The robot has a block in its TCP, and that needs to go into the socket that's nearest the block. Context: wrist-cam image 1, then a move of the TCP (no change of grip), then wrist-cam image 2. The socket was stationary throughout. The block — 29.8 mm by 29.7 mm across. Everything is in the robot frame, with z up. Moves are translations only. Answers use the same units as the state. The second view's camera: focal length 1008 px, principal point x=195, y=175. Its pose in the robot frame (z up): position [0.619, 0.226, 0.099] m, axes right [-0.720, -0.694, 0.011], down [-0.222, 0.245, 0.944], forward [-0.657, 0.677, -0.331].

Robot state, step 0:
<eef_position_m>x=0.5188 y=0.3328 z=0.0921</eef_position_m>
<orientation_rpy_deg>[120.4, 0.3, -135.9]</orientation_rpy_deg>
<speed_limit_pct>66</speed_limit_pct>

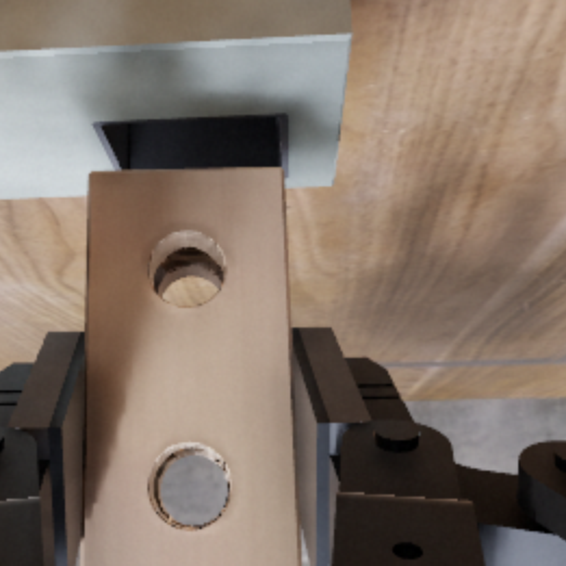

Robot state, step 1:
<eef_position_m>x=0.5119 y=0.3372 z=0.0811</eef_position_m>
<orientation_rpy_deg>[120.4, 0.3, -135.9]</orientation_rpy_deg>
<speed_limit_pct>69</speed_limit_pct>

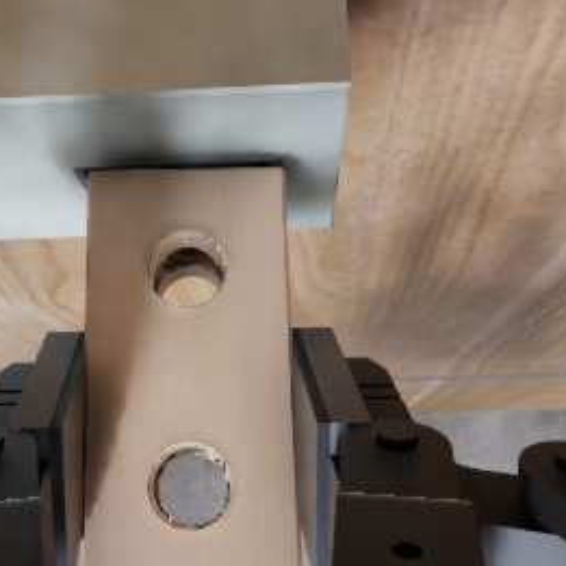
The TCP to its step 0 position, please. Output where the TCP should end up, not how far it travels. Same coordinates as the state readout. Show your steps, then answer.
Now at x=0.5119 y=0.3372 z=0.0811
Move by x=0.0069 y=-0.0044 z=0.0110
x: 0.5119 + 0.0069 = 0.5188
y: 0.3372 - 0.0044 = 0.3328
z: 0.0811 + 0.0110 = 0.0921
Final answer: x=0.5188 y=0.3328 z=0.0921
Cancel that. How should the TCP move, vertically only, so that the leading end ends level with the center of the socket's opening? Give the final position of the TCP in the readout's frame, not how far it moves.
x=0.5119 y=0.3372 z=0.0789
